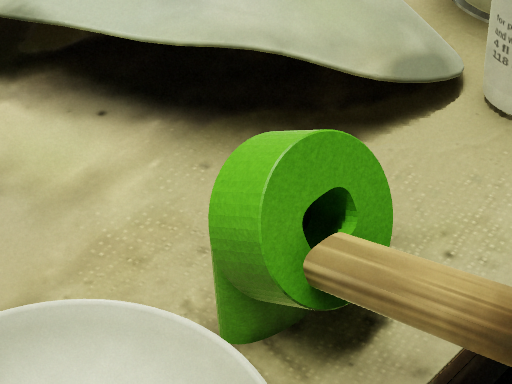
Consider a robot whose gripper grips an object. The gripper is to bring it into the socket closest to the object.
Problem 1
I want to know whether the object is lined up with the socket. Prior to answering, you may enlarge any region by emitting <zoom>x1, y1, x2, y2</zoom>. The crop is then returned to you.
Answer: <zoom>220, 124, 480, 384</zoom>
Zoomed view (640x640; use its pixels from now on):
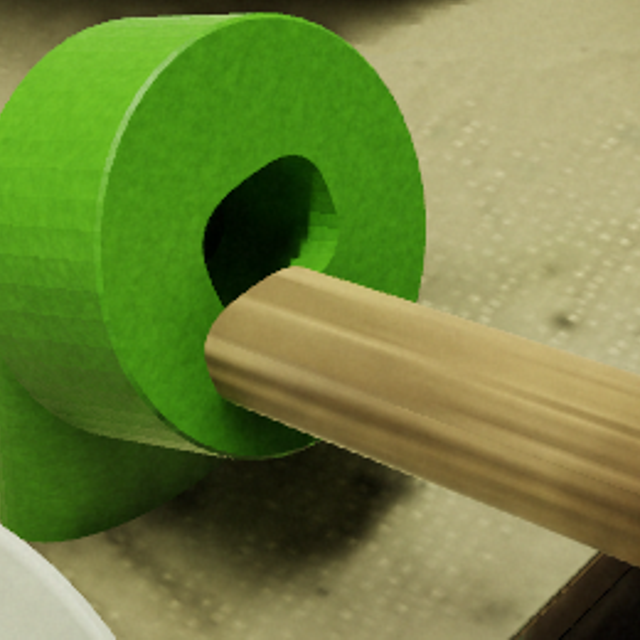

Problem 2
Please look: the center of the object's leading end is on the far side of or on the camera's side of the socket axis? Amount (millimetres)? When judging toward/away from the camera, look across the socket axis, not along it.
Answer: camera's side, 4 mm

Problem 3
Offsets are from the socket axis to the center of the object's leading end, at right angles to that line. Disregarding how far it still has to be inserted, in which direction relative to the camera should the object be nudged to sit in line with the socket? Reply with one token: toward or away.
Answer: away

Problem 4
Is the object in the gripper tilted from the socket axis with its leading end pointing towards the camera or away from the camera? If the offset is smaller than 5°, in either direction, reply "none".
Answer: none

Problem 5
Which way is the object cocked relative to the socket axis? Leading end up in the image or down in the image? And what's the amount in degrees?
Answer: up, 9°

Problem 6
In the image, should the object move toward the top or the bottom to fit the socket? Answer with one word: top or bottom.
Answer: top

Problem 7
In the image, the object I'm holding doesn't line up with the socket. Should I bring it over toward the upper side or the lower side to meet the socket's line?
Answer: upper
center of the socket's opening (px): (271, 237)
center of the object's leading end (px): (266, 334)
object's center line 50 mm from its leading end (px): (520, 425)
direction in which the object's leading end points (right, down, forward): [-0.58, -0.18, 0.79]
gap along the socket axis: 5 mm
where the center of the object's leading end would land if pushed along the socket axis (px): (241, 331)
